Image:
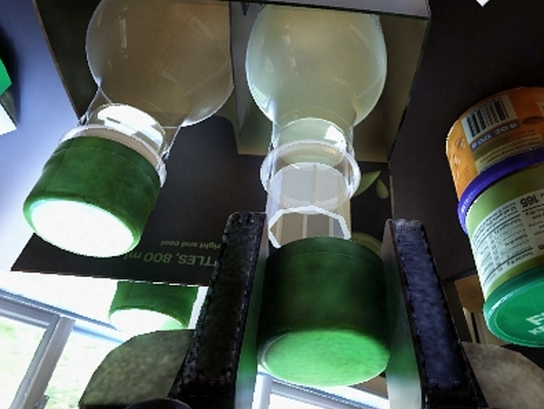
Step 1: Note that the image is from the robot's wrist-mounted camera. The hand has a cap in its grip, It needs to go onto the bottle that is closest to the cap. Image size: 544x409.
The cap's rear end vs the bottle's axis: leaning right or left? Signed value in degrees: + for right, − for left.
0.2

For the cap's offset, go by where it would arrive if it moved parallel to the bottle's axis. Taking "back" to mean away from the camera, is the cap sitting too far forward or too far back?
too far forward

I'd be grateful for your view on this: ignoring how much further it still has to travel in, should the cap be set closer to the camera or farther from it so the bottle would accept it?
farther

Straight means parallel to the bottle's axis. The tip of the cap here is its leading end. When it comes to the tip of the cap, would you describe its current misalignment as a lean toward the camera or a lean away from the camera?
Away

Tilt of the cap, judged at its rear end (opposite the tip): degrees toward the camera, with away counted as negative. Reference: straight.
5.8°

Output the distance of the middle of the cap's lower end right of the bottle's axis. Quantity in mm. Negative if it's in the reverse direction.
4.1

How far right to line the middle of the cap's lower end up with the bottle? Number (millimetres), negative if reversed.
-4.1

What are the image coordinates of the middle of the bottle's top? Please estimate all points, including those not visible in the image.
[307, 232]

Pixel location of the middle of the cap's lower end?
[324, 277]

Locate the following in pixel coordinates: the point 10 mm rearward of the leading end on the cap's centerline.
[323, 321]

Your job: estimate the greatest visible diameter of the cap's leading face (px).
125

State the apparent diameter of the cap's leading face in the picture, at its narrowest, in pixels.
75

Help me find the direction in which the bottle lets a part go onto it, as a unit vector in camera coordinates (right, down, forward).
[0.02, -0.75, 0.67]

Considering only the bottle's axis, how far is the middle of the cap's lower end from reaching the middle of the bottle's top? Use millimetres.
14.4 mm

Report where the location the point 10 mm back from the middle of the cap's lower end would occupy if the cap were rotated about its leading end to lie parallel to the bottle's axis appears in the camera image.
[323, 324]

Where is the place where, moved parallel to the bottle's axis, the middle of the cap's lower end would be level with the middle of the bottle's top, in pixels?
[325, 220]
